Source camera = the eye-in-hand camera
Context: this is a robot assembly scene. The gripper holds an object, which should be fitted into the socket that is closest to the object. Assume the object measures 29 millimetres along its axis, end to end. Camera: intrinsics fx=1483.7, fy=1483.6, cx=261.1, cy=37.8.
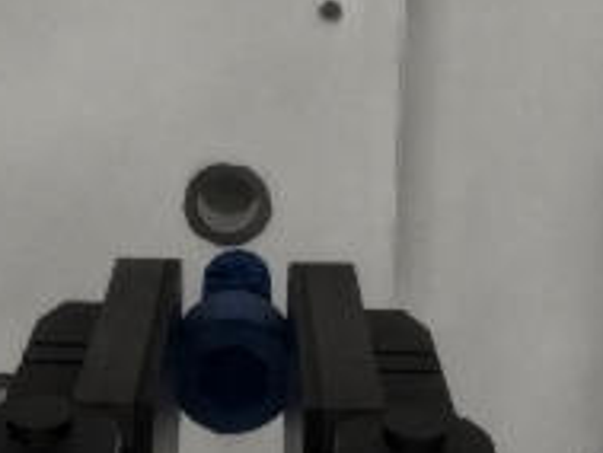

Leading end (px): (237, 279)
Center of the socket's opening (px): (227, 205)
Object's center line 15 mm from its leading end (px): (234, 327)
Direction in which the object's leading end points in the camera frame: [0.00, -0.19, 0.98]
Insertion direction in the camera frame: [0.00, -0.17, 0.99]
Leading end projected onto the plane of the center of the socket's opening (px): (241, 193)

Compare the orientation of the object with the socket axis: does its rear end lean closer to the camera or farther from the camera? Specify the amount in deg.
1° farther

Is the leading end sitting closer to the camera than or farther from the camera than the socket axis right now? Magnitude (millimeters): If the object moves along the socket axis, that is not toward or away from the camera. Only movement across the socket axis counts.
2.0 mm closer

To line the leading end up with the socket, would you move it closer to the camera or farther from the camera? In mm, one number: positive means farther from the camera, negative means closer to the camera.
2.0
